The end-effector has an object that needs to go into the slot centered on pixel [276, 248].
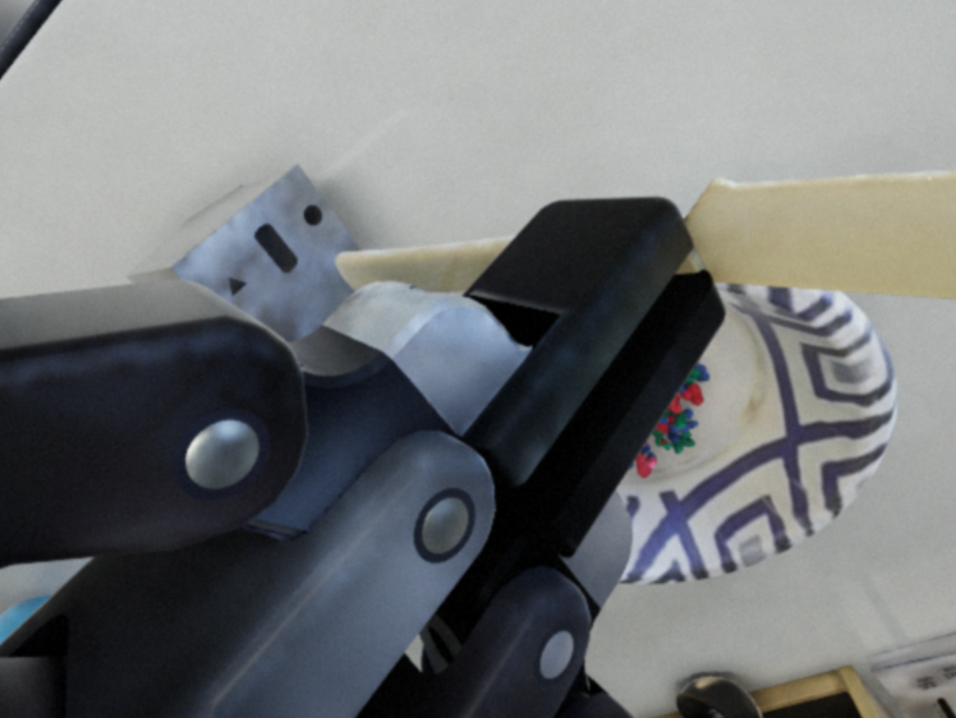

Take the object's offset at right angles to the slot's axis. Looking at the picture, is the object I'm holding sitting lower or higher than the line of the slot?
lower
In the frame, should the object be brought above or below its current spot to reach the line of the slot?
Above
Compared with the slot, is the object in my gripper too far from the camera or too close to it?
It's too far from the camera.
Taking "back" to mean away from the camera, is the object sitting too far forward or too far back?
too far back
